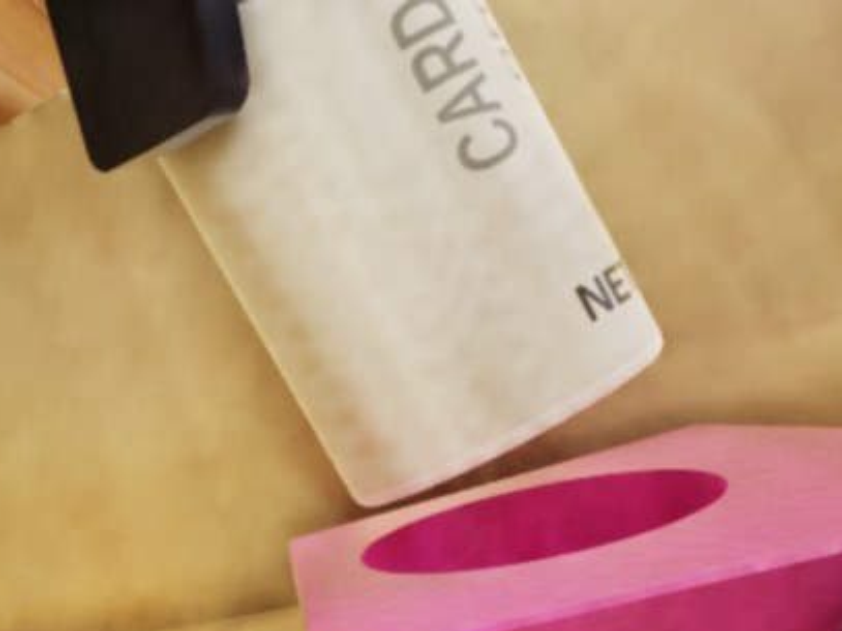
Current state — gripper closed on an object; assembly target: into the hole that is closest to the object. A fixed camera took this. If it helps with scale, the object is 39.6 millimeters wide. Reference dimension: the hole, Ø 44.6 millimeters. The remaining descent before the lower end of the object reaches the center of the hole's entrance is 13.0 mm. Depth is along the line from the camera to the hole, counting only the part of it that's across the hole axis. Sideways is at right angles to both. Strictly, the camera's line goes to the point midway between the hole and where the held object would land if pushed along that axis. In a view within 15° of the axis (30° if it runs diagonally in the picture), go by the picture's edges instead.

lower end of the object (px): (496, 434)
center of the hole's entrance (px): (521, 519)
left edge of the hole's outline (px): (362, 553)
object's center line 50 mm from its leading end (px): (310, 99)
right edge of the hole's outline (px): (721, 476)
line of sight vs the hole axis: 77.2°
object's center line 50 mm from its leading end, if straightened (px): (408, 32)
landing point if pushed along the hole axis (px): (516, 525)

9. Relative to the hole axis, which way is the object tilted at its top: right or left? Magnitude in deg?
left, 14.4°

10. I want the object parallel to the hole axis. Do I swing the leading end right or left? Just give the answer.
left

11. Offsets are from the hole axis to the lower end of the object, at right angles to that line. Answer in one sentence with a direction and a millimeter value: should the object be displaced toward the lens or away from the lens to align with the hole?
It should be displaced 3 mm away from the lens.

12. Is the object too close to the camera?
Yes.
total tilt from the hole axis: 14.5°
